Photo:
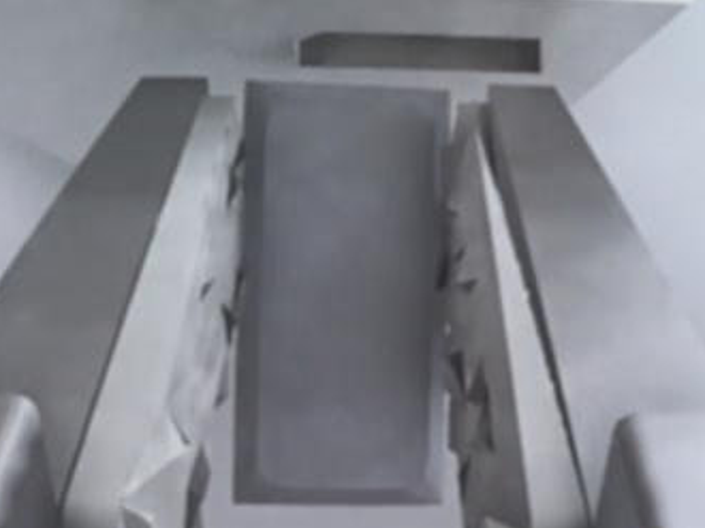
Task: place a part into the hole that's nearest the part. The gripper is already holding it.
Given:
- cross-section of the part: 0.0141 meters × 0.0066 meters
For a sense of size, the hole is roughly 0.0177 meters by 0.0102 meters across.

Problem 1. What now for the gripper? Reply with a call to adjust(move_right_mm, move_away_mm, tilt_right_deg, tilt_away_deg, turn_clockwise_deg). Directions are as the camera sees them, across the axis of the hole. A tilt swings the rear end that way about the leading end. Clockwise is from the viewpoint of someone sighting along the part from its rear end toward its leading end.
adjust(5.4, -2.2, 0, 1, -6)
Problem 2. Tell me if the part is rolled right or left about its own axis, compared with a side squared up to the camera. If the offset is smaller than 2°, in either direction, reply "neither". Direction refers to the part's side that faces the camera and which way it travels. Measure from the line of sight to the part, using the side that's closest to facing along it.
Right
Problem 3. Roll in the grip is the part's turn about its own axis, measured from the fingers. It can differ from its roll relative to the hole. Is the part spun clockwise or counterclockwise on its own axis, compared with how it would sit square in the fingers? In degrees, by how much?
Clockwise, 7.4°
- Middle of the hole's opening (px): (426, 53)
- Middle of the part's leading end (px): (346, 88)
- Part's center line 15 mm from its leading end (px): (341, 306)
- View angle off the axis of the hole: 76.5°
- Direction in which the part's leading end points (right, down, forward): [0.02, -0.99, 0.10]
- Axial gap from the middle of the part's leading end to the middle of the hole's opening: 2.1 mm
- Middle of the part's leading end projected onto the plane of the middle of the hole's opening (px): (347, 59)
